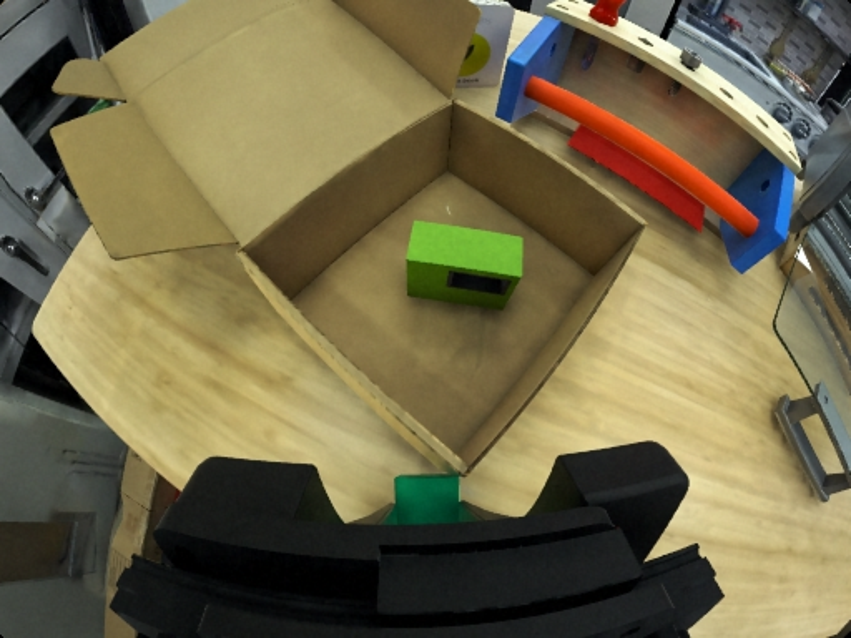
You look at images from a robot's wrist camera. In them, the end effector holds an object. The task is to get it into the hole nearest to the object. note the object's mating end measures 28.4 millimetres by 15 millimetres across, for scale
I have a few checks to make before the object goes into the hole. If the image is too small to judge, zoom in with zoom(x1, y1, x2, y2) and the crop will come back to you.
zoom(290, 60, 740, 510)
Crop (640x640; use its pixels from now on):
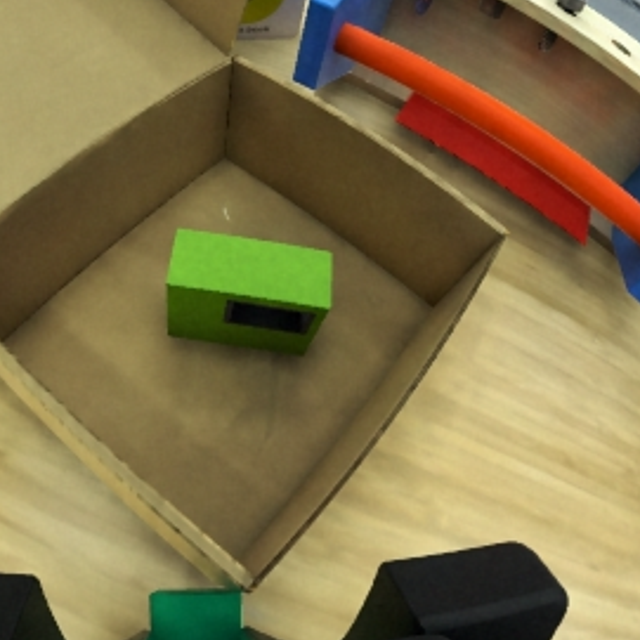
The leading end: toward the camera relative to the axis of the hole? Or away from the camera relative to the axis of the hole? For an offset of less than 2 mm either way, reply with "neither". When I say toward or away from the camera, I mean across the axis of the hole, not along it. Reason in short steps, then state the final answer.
Leading end at (196, 591), hole at (268, 318)
Gap along the axis ≈ 104.8 mm
Pushed straight in, it lands at (235, 304)
Its miss has a component of 9.7 px toward the camera
Scale that way ≈ 1.26 px/mm
Offset = 9.7 / 1.26 = 7.7 mm
So: toward
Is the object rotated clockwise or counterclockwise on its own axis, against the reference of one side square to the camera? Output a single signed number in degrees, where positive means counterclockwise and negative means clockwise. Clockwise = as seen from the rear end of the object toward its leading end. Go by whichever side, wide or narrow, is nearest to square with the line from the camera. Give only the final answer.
+7
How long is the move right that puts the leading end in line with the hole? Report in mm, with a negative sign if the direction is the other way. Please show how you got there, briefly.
Leading end at (196, 591), hole at (268, 318)
Gap along the axis ≈ 104.8 mm
Pushed straight in, it lands at (235, 304)
Its miss has a component of 34.4 px left
Scale that way ≈ 2.58 px/mm
Offset = 34.4 / 2.58 = 13.3 mm
So: +13.3
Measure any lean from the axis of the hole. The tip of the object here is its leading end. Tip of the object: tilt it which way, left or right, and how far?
9° to the right
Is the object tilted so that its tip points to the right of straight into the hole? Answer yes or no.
no
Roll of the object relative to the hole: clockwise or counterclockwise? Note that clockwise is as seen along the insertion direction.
counterclockwise
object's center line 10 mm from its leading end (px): (197, 620)
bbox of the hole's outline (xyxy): [229, 302, 309, 332]
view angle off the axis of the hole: 61°
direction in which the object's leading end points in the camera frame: [-0.03, -0.95, 0.32]
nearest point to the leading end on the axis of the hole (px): (237, 595)
